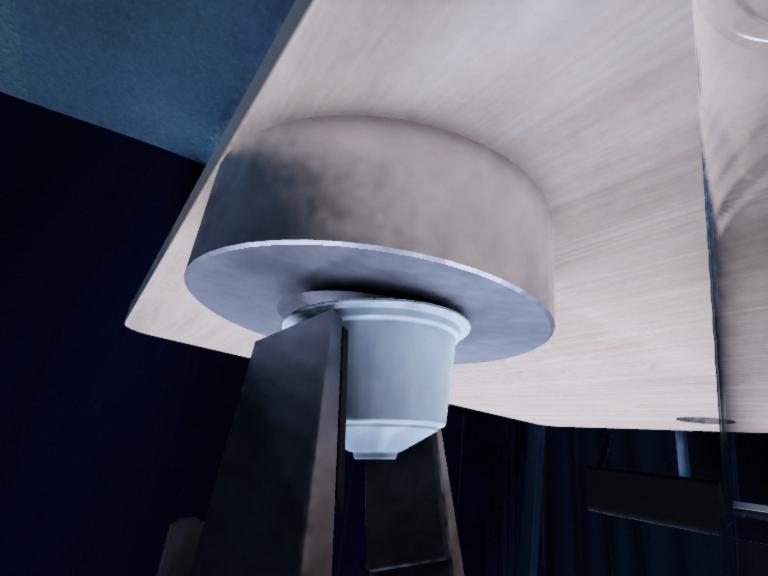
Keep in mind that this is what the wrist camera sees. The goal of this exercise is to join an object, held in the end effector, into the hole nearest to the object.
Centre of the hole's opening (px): (368, 324)
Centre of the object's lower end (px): (376, 326)
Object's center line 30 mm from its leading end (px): (375, 434)
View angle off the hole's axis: 74°
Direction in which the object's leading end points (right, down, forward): [0.00, -0.93, 0.37]
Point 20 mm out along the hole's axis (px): (359, 386)
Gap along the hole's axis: 4 mm
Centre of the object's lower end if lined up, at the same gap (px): (366, 336)
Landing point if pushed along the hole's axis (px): (378, 313)
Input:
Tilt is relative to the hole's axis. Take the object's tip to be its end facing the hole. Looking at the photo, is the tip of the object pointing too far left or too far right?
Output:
It's pointing too far left.
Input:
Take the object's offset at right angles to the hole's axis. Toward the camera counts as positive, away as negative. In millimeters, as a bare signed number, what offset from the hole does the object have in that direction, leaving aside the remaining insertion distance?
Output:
14
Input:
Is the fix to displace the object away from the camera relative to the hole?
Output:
Yes
